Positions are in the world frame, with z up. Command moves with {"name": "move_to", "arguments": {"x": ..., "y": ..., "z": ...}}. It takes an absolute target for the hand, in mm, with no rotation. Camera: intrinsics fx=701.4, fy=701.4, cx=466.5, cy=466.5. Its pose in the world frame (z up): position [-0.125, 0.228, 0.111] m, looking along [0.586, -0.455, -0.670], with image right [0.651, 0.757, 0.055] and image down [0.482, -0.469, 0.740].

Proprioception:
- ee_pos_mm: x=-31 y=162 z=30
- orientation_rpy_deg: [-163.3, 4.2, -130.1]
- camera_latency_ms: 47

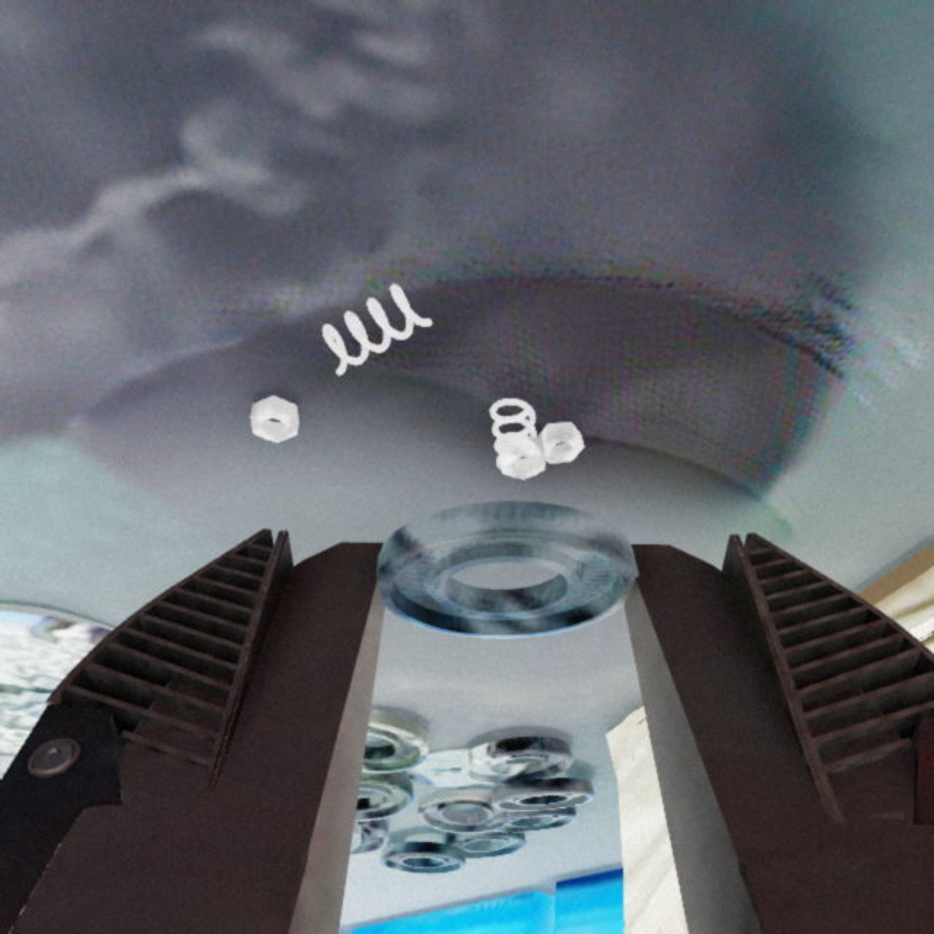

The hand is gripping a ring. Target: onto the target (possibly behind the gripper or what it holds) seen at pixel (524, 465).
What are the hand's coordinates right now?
x=-31 y=162 z=30

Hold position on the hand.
{"name": "move_to", "arguments": {"x": -31, "y": 162, "z": 30}}

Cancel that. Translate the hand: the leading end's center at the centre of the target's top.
{"name": "move_to", "arguments": {"x": -28, "y": 168, "z": 7}}
